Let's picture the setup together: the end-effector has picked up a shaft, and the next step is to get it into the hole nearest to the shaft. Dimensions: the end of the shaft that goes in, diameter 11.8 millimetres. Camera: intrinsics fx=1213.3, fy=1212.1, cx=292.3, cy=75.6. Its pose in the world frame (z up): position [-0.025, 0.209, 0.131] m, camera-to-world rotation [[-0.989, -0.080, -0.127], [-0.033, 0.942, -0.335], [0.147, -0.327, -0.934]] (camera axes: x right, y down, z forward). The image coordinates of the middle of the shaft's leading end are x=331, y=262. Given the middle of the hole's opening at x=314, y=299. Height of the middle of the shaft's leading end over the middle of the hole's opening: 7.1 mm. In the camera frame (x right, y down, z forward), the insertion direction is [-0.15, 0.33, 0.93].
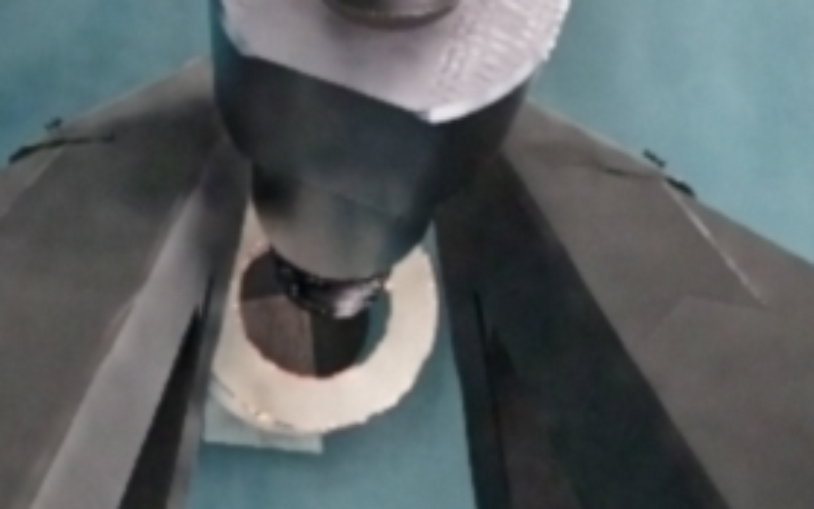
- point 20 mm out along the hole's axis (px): x=353, y=263
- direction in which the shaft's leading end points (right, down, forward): [-0.03, 0.44, 0.90]
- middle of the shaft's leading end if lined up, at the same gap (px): x=327, y=288
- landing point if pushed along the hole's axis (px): x=319, y=275
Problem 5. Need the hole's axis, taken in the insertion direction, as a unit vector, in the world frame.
[0.00, 0.00, -1.00]
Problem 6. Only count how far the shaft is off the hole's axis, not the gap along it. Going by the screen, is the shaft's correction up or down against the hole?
The correction is down on the screen.
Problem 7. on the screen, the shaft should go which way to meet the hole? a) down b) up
a
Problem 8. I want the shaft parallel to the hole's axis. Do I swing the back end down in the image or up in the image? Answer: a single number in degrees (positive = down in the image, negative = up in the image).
7
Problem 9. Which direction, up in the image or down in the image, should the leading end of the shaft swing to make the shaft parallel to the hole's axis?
up
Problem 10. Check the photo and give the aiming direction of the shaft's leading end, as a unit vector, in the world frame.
[-0.12, 0.11, -0.99]
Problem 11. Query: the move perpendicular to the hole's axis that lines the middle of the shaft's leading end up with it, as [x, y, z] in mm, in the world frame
[0.3, 2.5, 0.0]
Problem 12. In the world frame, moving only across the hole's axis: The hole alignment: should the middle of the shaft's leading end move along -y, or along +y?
+y
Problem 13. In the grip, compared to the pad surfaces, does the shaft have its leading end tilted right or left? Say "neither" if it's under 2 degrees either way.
neither
